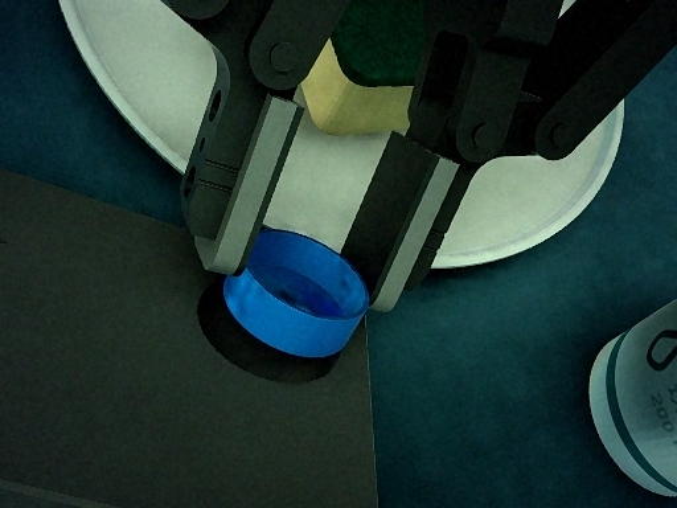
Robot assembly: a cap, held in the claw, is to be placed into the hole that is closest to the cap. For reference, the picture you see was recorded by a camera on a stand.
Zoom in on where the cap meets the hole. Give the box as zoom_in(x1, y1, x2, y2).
zoom_in(170, 120, 450, 400)
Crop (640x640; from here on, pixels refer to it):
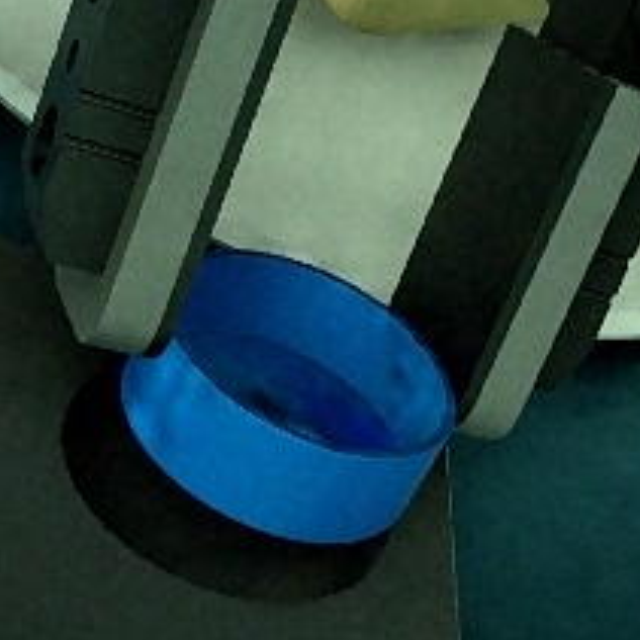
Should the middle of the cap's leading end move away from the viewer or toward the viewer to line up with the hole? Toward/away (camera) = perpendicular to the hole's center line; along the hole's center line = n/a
Toward
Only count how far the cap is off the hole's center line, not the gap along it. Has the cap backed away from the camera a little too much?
Yes
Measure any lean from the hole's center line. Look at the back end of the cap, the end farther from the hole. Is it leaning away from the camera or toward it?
Away
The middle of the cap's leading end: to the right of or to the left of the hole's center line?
Right
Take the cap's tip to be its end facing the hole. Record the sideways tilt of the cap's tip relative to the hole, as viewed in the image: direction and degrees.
Left, 2.2°
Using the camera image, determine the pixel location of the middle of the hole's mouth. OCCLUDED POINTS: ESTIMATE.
x=230, y=470
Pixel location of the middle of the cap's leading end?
x=267, y=432
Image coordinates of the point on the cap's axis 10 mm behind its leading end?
x=310, y=353
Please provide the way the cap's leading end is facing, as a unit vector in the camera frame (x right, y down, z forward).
[-0.43, 0.77, 0.47]
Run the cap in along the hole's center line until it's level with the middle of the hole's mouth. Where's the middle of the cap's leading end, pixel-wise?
x=257, y=452
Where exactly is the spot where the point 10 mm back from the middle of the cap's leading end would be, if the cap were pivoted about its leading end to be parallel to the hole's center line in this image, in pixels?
x=305, y=354
